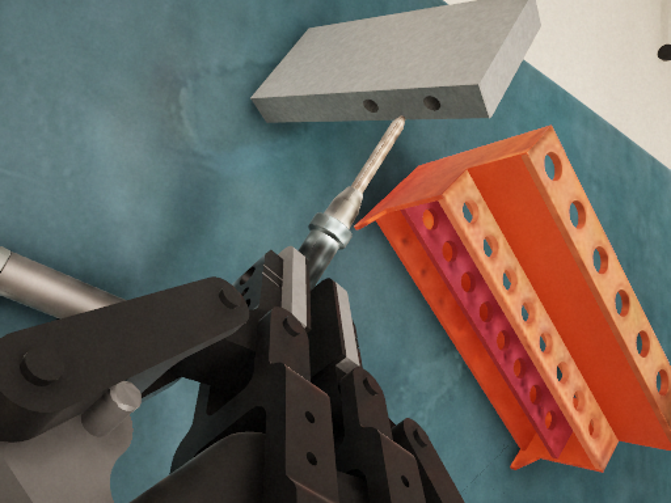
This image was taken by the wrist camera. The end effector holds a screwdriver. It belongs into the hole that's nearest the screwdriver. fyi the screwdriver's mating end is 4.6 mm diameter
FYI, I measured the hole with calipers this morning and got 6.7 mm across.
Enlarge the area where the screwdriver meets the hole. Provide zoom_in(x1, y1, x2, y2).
zoom_in(320, 70, 460, 210)
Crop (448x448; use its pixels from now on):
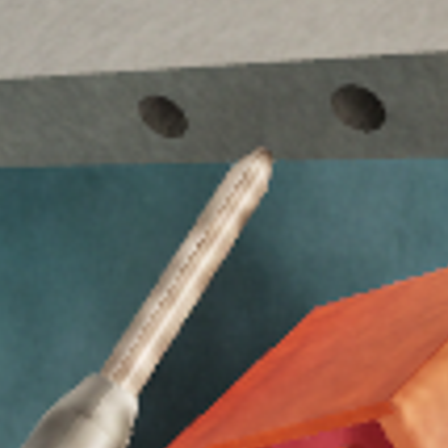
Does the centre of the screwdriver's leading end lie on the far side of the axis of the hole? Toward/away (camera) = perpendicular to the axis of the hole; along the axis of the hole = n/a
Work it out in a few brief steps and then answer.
Leading end at [264, 154], hole at [358, 108]
Gap along the axis ≈ 9.4 mm
Pushed straight in, it lands at [300, 98]
Its miss has a component of 22.4 px away from the camera
Scale that way ≈ 6.27 px/mm
Offset = 22.4 / 6.27 = 3.6 mm
Answer: Yes
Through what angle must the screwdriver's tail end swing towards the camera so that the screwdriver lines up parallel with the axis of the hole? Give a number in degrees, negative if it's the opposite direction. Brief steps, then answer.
If it were straight, the screwdriver would be seen about 50° from end-on
It's seen about 58° from end-on
Its tail end leans 58 - 50 = 8° away from the camera, so its leading end points towards the camera
Answer: 8
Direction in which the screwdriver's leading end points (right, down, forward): [0.51, -0.81, 0.30]
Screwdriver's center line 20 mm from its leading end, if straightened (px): [183, 280]
